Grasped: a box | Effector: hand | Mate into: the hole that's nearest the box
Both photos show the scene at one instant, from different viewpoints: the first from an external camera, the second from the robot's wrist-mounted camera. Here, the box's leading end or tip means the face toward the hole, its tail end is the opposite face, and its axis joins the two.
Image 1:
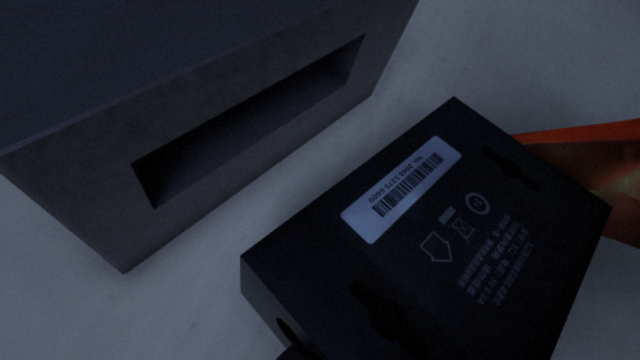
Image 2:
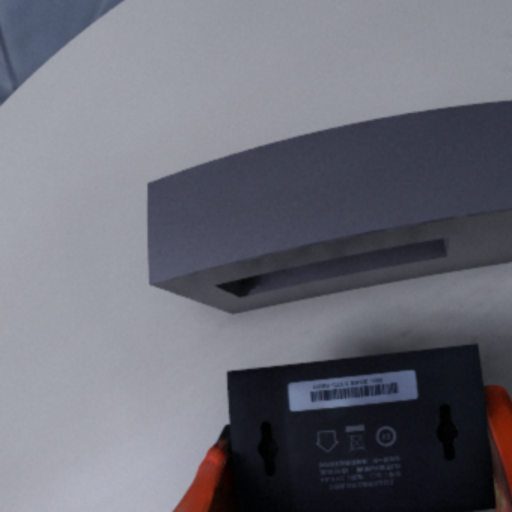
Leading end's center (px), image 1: (361, 180)
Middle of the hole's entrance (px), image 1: (271, 111)
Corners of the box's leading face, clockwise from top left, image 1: (239, 255), (453, 95), (421, 143), (240, 292)
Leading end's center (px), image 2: (352, 363)
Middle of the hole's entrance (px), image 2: (333, 268)
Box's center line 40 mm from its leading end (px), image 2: (364, 481)
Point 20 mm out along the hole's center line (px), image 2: (341, 323)
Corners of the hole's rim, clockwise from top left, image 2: (213, 285), (450, 237), (446, 256), (240, 297)
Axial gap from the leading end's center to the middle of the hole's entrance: 34 mm
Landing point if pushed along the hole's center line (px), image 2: (337, 266)
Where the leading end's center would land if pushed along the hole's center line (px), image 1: (277, 103)

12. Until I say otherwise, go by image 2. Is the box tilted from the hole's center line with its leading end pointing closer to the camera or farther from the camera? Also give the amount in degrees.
Farther, 5°

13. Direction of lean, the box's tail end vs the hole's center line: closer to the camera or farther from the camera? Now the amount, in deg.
Closer, 5°

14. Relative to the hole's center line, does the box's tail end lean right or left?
Left

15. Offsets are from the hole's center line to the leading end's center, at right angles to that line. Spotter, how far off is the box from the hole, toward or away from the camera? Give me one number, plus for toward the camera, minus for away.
+3 mm

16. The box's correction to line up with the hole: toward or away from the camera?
Away

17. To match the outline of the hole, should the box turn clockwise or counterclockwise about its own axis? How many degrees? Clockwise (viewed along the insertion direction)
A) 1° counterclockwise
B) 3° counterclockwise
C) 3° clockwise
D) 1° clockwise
B
